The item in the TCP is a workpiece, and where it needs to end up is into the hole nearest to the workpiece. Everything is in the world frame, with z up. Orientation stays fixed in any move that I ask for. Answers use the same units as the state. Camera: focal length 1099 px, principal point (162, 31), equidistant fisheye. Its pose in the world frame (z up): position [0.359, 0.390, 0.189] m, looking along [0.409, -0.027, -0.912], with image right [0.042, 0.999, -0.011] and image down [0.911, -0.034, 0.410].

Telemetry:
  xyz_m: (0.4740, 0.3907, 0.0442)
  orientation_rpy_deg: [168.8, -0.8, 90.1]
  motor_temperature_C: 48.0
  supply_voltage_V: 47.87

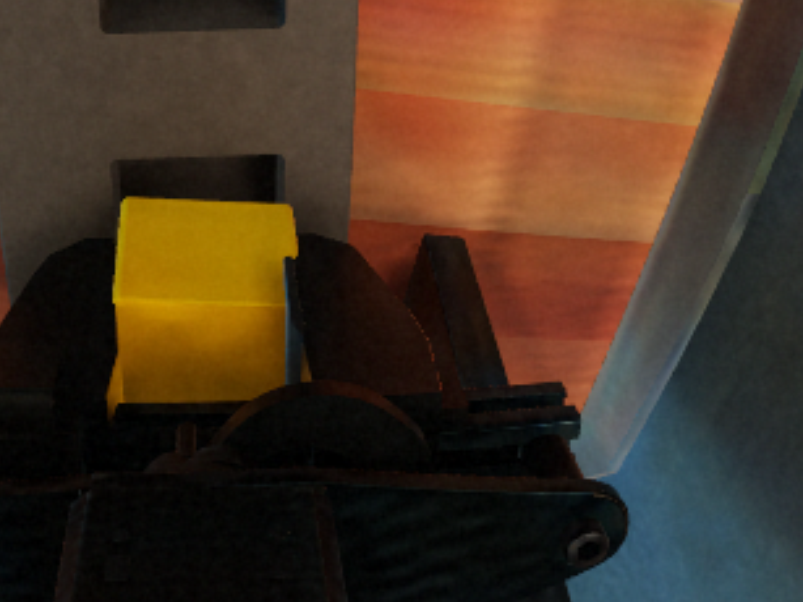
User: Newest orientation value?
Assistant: [168.8, -0.8, 90.1]

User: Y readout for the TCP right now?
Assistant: 0.3907

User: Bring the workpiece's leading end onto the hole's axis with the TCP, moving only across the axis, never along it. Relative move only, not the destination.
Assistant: (-0.0044, -0.0002, 0.0000)
